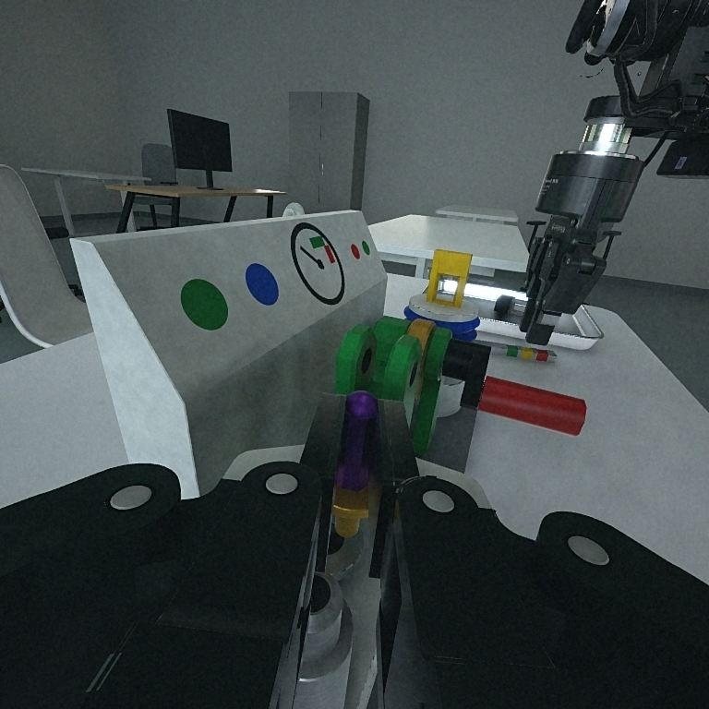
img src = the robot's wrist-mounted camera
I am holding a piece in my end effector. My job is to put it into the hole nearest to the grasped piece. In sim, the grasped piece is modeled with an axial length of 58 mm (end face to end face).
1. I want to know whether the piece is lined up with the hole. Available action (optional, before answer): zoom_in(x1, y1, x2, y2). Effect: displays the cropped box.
zoom_in(260, 470, 400, 610)
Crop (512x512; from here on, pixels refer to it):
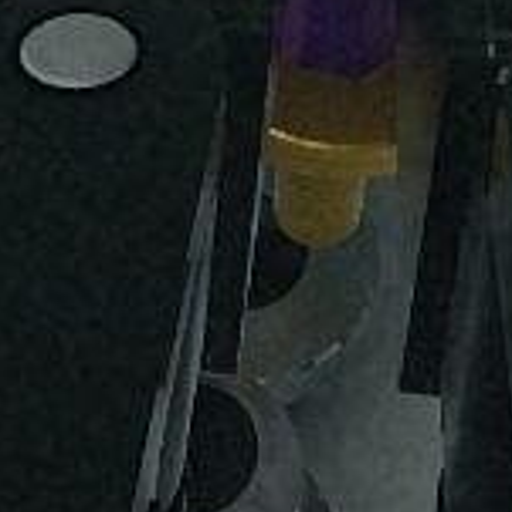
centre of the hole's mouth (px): (242, 248)
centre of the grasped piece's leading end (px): (314, 225)
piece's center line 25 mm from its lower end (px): (336, 44)
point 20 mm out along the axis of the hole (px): (251, 96)
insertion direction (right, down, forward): [-0.08, 0.89, 0.44]
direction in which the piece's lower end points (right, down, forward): [-0.08, 0.86, 0.51]
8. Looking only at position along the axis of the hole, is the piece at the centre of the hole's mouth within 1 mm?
no
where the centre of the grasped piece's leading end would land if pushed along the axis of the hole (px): (311, 255)
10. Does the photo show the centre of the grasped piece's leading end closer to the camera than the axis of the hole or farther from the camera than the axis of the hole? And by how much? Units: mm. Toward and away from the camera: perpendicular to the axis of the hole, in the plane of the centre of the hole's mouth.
closer, 0.2 mm
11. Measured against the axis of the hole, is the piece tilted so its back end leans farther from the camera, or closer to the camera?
closer
